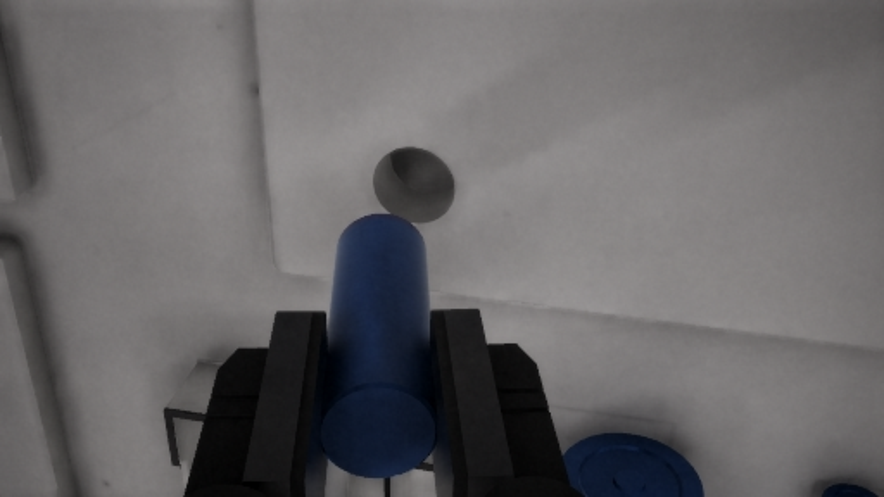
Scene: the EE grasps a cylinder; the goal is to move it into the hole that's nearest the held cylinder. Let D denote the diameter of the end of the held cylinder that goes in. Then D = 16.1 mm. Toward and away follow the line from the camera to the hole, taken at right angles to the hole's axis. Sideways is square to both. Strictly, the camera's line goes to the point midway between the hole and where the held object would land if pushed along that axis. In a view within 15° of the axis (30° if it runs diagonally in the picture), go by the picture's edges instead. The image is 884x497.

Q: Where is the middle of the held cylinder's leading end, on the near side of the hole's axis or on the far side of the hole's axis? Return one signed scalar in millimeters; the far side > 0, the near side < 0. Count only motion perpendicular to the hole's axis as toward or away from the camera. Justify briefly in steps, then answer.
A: Leading end at (381, 252), hole at (413, 186)
Gap along the axis ≈ 26.8 mm
Pushed straight in, it lands at (415, 187)
Its miss has a component of 0.1 px to the far side
Scale that way ≈ 4.34 px/mm
Offset = 0.1 / 4.34 = 0.0 mm
Answer: 0.0

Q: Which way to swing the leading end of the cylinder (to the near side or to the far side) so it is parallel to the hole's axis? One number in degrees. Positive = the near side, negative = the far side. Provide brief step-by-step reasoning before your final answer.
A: Leading end at (381, 252)
50 mm back along its center line: (382, 431)
If it were straight, that would be at (285, 434)
The difference has a component of 38.4 px to the near side
At about 5.54 px/mm, that's 38.4 / 5.54 = 6.9 mm
Its back end leans asin(6.9 / 50) = 8° that way, so its leading end points to the far side
Answer: +8

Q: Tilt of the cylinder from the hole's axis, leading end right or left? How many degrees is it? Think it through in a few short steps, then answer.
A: Leading end at (381, 252)
50 mm back along its center line: (382, 431)
If it were straight, that would be at (285, 434)
The difference has a component of 84.2 px right
At about 7.51 px/mm, that's 84.2 / 7.51 = 11.2 mm
Its back end leans asin(11.2 / 50) = 13° that way, so its leading end points left
Answer: left, 13°

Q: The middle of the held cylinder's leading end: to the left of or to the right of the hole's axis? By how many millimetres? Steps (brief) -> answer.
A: Leading end at (381, 252), hole at (413, 186)
Gap along the axis ≈ 26.8 mm
Pushed straight in, it lands at (415, 187)
Its miss has a component of 2.2 px right
Scale that way ≈ 4.97 px/mm
Offset = 2.2 / 4.97 = 0.4 mm
Answer: right, 0.4 mm

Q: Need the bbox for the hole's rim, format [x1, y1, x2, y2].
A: [373, 148, 454, 223]

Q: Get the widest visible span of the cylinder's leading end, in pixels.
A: 90 px

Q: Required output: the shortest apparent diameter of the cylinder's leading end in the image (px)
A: 79 px

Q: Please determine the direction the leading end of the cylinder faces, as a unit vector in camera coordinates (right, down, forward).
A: [-0.06, -0.47, 0.88]

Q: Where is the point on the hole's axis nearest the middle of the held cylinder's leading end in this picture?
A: (379, 251)
